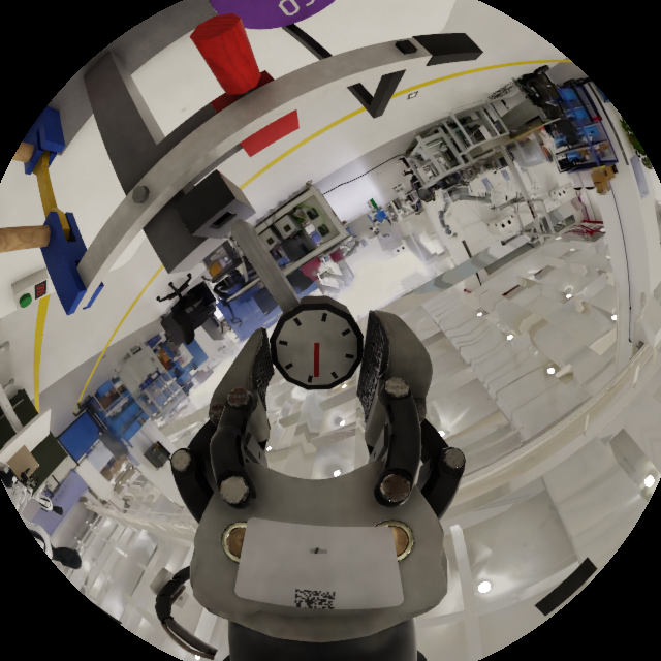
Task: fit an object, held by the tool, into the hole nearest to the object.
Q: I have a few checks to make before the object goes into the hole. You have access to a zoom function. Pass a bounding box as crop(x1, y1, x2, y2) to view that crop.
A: crop(170, 170, 290, 290)
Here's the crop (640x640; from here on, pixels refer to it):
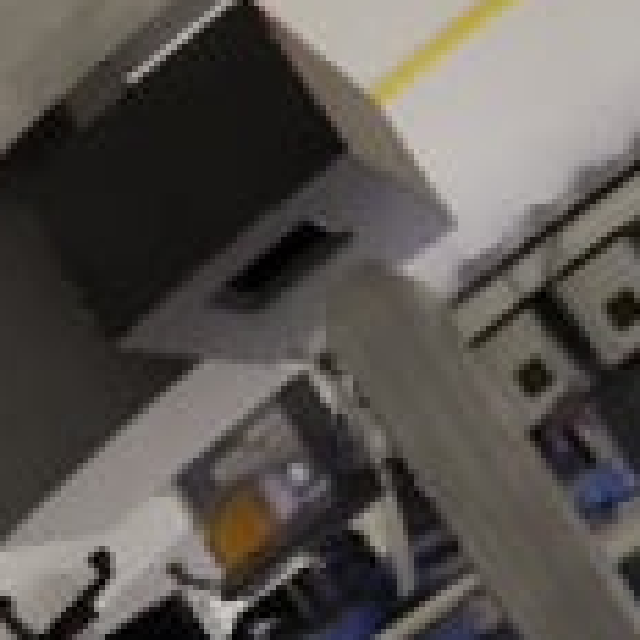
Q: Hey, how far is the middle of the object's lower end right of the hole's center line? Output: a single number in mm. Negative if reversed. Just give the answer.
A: +5.5
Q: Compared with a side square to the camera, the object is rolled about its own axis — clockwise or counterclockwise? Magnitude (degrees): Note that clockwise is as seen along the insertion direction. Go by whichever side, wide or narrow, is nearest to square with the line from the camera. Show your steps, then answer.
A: Across its leading end, its midline runs from [327, 297] to [384, 254]
Square to the camera, that would run from [325, 295] to [385, 255]
So it's rolled about 12° counterclockwise
So: 12° counterclockwise
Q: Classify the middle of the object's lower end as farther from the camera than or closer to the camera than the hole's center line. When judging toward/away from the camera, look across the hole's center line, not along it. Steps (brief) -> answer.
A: Leading end at [355, 275], hole at [280, 268]
Gap along the axis ≈ 7.9 mm
Pushed straight in, it lands at [312, 210]
Its miss has a component of 29.6 px closer to the camera
Scale that way ≈ 3.36 px/mm
Offset = 29.6 / 3.36 = 8.8 mm
So: closer
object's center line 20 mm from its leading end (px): [470, 452]
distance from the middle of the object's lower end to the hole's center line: 10.4 mm
